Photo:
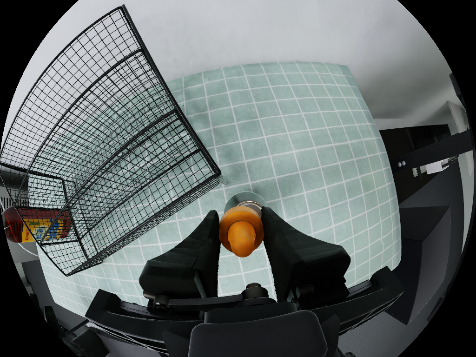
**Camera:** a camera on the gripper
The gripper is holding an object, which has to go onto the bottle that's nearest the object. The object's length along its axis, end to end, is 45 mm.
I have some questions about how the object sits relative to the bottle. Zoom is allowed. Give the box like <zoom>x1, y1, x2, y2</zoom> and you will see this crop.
<zoom>180, 190, 280, 290</zoom>
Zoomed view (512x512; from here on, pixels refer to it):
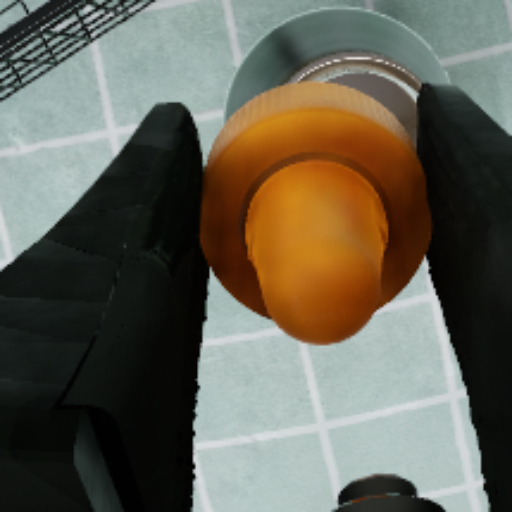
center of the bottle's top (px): [356, 143]
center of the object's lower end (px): [312, 186]
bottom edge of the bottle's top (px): [356, 217]
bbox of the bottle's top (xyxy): [281, 69, 430, 216]
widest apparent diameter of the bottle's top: 150 px
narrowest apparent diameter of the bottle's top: 144 px
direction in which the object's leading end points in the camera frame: [-0.01, 0.02, 1.00]
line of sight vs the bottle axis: 6.4°
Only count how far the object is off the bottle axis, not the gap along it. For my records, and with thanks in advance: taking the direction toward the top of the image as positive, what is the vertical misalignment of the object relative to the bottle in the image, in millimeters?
-4.2 mm
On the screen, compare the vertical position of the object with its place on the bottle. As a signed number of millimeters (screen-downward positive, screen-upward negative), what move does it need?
-4.2 mm
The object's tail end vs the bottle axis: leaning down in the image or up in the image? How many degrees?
down, 7.6°
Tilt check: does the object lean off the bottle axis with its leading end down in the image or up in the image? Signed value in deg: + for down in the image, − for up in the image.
-7.6
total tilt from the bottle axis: 7.6°
